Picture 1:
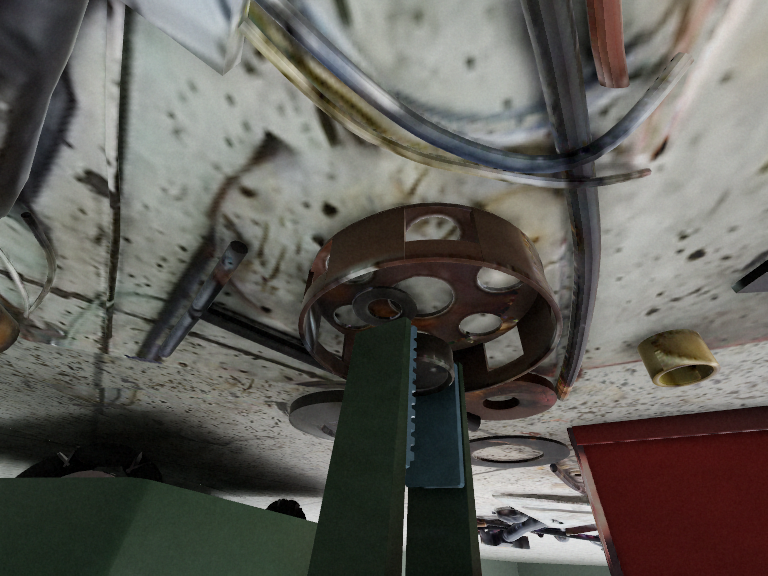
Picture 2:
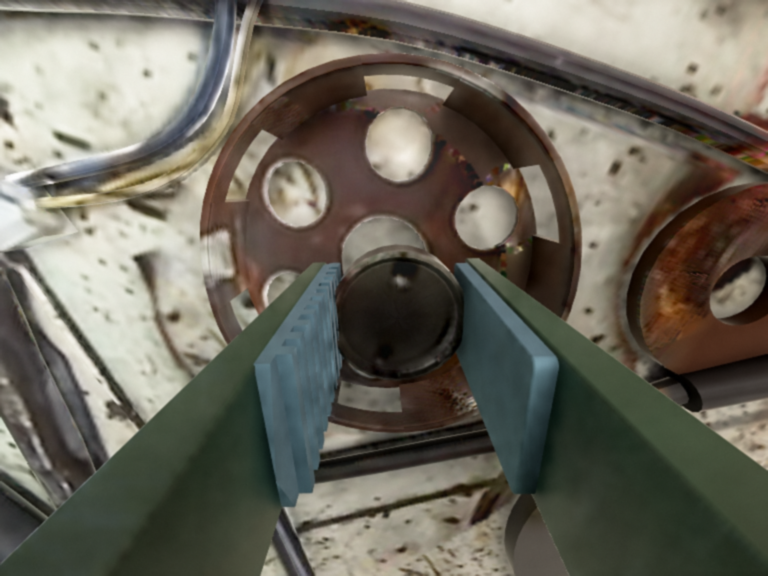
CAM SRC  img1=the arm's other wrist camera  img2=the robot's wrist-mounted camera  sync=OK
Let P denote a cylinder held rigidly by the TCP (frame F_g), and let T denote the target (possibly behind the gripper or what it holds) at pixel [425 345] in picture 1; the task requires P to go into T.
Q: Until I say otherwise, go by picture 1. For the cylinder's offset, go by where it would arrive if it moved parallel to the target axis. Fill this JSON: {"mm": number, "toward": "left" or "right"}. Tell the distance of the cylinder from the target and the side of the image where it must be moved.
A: {"mm": 5.5, "toward": "right"}

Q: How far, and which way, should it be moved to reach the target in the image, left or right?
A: 5.5 mm right

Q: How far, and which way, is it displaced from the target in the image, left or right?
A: 5.5 mm left

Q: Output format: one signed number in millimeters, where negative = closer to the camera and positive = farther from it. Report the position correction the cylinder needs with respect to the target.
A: -5.1

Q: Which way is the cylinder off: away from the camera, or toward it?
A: away
